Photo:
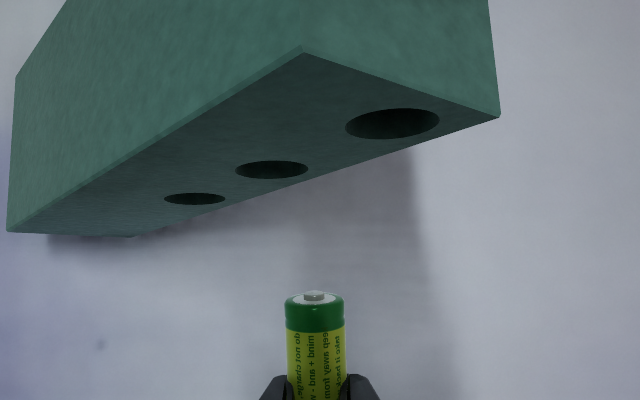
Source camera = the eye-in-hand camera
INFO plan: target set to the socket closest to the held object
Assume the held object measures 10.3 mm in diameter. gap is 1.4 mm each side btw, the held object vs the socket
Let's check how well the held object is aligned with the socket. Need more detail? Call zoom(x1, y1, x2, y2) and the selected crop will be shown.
zoom(110, 10, 500, 400)
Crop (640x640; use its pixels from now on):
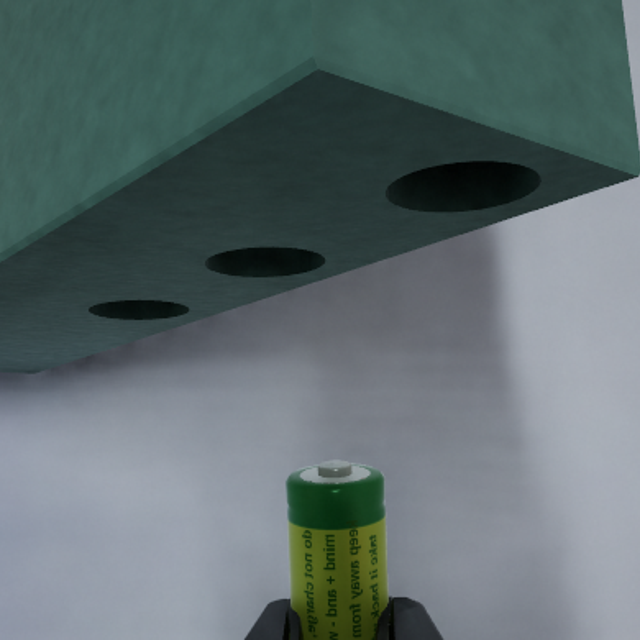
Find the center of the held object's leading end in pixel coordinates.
[334, 463]
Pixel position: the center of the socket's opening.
[265, 263]
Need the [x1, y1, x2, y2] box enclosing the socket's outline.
[204, 247, 325, 277]
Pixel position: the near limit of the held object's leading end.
[336, 476]
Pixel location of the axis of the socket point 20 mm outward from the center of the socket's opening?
[271, 449]
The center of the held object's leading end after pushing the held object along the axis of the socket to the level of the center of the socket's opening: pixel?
[325, 260]
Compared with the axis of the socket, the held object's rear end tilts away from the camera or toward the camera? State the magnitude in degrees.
away, 15 degrees
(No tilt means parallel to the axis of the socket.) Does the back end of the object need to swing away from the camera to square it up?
No
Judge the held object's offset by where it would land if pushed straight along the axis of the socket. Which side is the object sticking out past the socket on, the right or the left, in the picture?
right
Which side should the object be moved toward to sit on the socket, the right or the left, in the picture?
left
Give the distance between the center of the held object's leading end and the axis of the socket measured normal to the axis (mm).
6.5 mm
